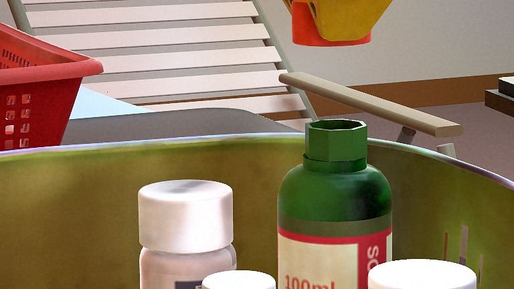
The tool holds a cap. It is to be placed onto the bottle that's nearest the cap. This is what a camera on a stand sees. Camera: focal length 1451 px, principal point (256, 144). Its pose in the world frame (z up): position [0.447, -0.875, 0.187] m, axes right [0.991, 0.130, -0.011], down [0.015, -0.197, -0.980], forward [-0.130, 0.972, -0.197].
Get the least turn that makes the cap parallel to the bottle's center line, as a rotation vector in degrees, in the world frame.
[0, 1, 0]
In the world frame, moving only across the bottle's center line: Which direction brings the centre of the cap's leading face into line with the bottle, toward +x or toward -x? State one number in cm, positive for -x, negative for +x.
-0.15
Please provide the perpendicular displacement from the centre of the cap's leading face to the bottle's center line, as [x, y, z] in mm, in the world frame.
[1.5, 0.3, 0.0]
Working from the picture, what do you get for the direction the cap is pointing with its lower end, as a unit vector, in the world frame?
[0.01, 0.00, -1.00]
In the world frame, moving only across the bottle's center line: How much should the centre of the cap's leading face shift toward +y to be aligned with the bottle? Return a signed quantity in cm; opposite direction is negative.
0.03
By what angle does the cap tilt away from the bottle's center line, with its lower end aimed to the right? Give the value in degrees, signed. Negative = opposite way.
0.8
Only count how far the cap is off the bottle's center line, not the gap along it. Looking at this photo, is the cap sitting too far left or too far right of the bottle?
It's sitting too far left.
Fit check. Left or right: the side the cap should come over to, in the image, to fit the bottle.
Right
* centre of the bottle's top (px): (336, 124)
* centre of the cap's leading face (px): (331, 41)
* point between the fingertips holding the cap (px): (331, 35)
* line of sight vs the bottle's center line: 79.4°
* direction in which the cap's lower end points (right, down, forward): [0.02, 0.98, 0.19]
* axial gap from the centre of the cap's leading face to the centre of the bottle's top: 2.92 cm
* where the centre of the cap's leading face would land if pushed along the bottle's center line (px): (331, 124)
